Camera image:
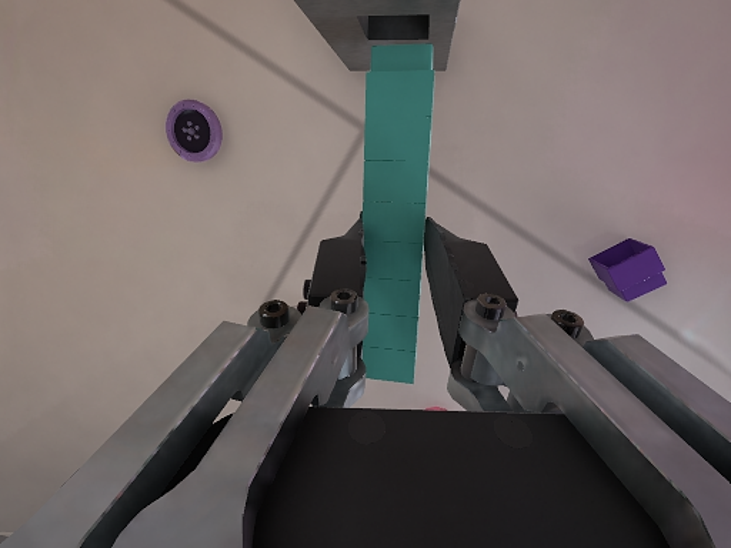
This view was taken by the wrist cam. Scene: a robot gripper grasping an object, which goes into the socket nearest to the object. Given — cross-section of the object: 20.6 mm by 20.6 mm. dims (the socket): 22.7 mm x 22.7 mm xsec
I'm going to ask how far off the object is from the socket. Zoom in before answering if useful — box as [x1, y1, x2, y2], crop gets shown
[210, 0, 550, 340]
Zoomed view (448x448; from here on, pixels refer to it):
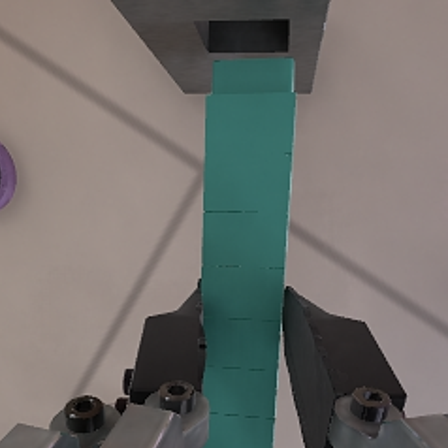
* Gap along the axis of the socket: 10.1 mm

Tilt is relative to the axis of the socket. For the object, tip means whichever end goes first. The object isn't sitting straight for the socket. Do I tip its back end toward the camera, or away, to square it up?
Away

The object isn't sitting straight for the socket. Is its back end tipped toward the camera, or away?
Toward

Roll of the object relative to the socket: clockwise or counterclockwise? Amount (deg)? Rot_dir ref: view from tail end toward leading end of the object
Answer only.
1.4° counterclockwise

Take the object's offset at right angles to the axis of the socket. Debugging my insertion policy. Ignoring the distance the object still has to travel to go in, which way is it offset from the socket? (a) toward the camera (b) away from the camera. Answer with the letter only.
a

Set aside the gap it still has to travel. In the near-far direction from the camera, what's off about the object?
It's too near the camera.

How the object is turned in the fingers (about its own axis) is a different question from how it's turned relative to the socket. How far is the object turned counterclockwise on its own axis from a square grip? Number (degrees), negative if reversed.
10.5
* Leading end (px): [255, 72]
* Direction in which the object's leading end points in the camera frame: [0.03, -0.97, -0.24]

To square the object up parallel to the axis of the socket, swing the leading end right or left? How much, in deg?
0.7° right

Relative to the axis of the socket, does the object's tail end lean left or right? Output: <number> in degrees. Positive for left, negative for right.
-0.7
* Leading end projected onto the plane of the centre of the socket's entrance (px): [258, 24]
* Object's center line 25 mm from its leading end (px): [250, 180]
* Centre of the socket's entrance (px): [244, 37]

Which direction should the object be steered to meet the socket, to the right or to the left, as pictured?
It should be steered to the left.

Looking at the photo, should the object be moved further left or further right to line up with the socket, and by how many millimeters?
Further left, 3.3 mm
